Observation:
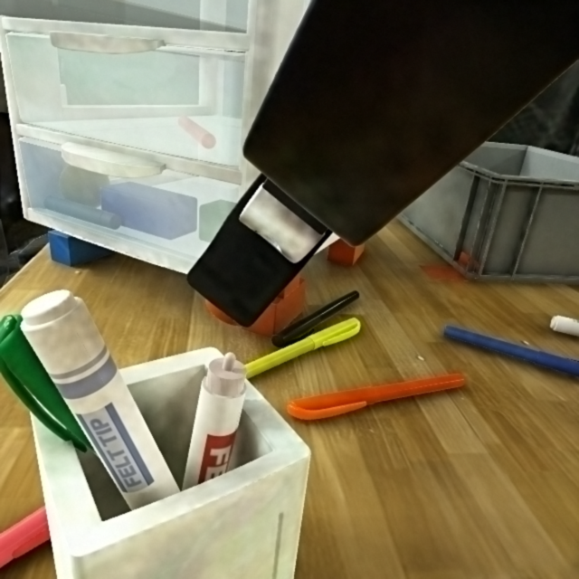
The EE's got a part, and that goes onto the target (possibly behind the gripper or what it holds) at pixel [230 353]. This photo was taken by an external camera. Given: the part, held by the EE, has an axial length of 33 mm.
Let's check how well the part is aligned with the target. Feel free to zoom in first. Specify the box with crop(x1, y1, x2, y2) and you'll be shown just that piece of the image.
crop(200, 280, 310, 390)
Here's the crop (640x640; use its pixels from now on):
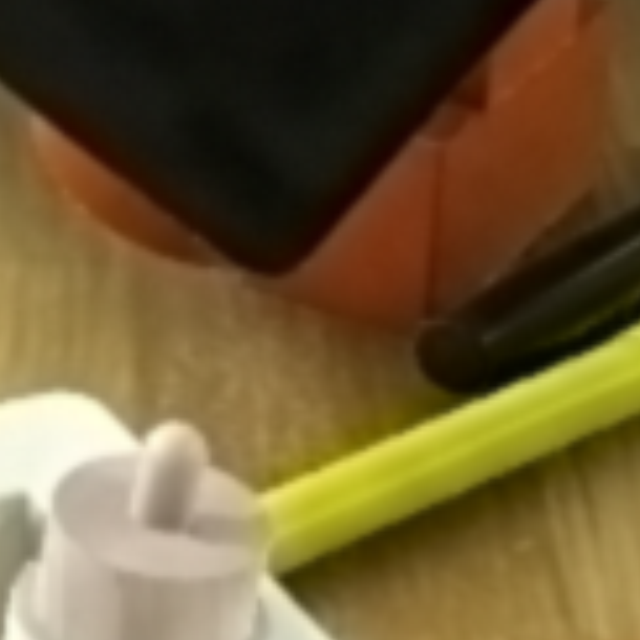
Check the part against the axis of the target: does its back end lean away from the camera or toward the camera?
Toward
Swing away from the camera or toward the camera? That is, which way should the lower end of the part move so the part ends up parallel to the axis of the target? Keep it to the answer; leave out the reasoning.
Toward
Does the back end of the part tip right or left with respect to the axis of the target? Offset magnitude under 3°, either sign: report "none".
Right
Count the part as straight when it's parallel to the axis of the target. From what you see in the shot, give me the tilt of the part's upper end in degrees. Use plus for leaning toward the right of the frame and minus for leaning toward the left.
20°
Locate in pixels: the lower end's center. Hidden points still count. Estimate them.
(179, 169)
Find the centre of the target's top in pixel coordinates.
(174, 430)
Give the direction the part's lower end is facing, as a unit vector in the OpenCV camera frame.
[-0.43, 0.77, 0.47]
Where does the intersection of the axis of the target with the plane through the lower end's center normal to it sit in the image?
(185, 167)
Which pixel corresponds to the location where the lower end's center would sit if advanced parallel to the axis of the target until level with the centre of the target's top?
(168, 433)
